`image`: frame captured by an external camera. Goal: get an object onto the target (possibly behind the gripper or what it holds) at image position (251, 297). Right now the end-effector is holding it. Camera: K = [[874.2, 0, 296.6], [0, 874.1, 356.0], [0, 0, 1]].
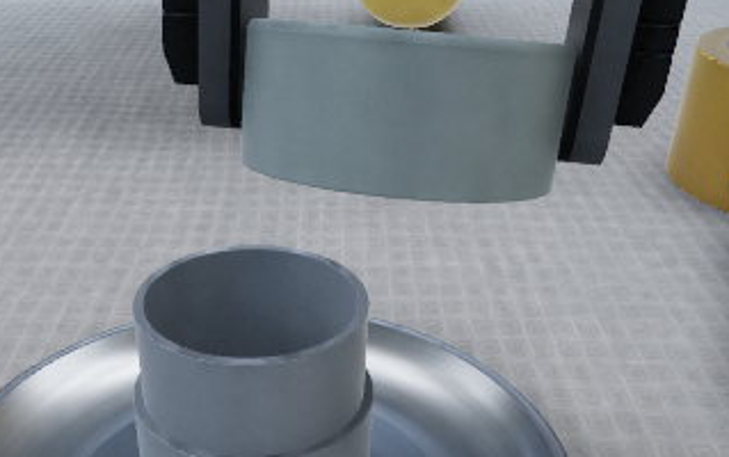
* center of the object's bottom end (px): (393, 172)
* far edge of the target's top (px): (259, 244)
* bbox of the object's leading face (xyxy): [240, 149, 551, 203]
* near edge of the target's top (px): (241, 364)
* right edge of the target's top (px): (369, 299)
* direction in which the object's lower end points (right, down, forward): [-0.08, 0.93, 0.35]
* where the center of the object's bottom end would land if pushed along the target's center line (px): (383, 315)

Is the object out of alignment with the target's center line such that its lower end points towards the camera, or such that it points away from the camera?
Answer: towards

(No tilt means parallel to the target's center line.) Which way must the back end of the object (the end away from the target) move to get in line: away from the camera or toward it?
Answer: Toward it

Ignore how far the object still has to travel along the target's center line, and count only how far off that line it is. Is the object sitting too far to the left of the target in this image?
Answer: No

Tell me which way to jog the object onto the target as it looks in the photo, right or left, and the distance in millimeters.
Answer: Left, 24.9 millimeters

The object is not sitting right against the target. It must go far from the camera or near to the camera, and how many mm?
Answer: Far from the camera, by 5.7 mm.
